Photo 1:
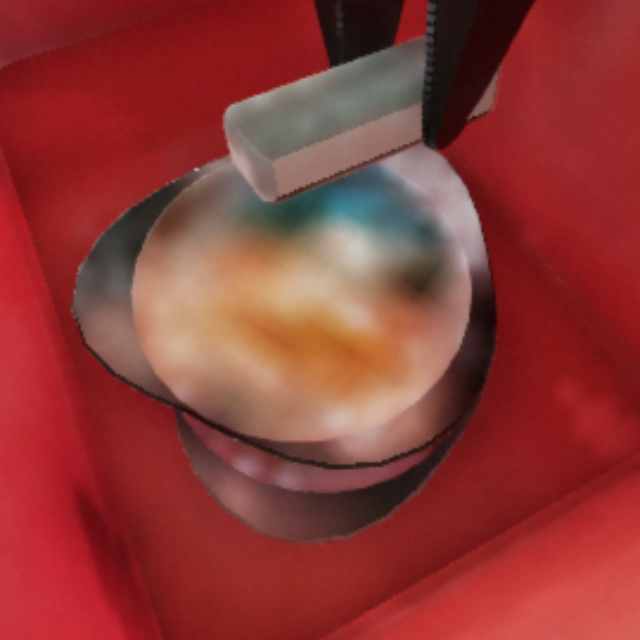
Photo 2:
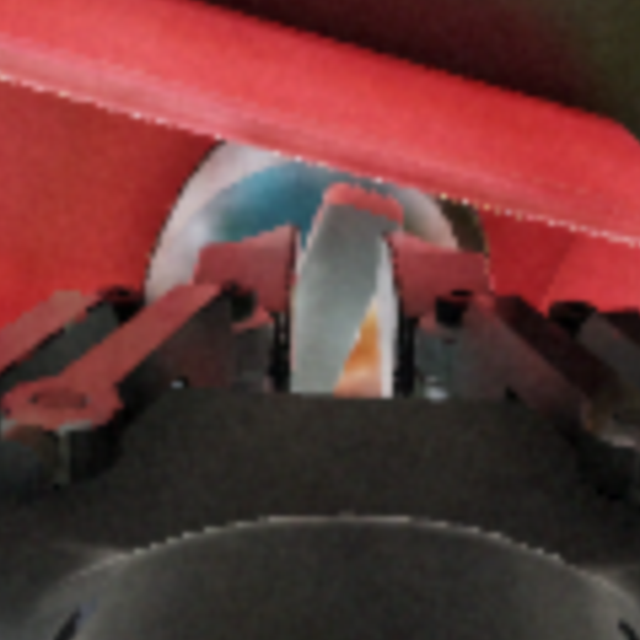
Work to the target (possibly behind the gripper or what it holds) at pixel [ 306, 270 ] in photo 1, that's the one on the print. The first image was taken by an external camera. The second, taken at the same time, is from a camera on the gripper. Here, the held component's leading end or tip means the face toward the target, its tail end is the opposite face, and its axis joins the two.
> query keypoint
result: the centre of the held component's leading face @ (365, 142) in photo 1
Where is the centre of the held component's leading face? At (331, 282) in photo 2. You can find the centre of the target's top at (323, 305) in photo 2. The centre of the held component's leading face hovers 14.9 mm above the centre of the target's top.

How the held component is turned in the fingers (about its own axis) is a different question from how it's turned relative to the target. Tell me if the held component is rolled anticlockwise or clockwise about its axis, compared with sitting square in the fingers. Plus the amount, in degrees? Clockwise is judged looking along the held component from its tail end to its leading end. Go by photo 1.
clockwise, 18 deg
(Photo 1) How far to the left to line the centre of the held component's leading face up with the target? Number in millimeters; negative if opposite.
+8
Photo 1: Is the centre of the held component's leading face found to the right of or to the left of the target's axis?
right
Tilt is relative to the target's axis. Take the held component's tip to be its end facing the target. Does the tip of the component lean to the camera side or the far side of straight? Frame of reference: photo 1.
It leans to the camera side, by 12°.
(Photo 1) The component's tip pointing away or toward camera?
toward
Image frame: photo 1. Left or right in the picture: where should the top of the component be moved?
Right
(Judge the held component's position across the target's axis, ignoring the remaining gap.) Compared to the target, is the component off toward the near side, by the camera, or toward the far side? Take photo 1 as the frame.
Toward the far side, 12 mm.
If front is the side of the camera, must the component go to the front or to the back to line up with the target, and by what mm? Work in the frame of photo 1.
To the front, 12 mm.
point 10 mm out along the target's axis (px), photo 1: (305, 232)
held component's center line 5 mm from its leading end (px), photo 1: (364, 108)
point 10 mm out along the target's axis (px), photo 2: (334, 336)
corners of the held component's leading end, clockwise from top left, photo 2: (333, 175), (405, 199), (329, 382), (260, 359)
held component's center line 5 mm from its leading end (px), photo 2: (330, 296)
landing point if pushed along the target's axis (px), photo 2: (314, 237)
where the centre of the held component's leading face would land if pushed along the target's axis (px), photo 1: (357, 210)
